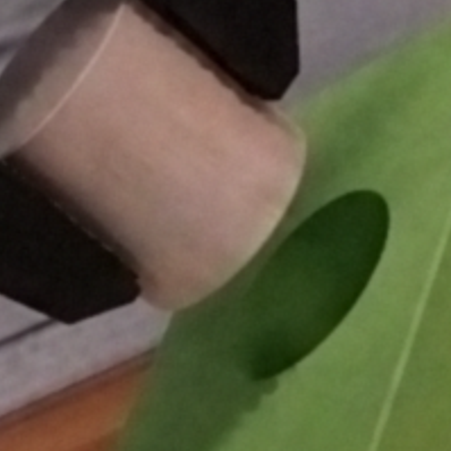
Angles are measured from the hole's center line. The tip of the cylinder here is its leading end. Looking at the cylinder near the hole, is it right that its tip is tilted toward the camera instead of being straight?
No
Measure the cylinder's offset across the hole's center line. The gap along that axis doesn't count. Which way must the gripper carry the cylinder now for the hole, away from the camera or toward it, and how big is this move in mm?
Away from the camera, 2.2 mm.
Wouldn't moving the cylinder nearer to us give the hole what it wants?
No
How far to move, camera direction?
2.2 mm away from the camera.
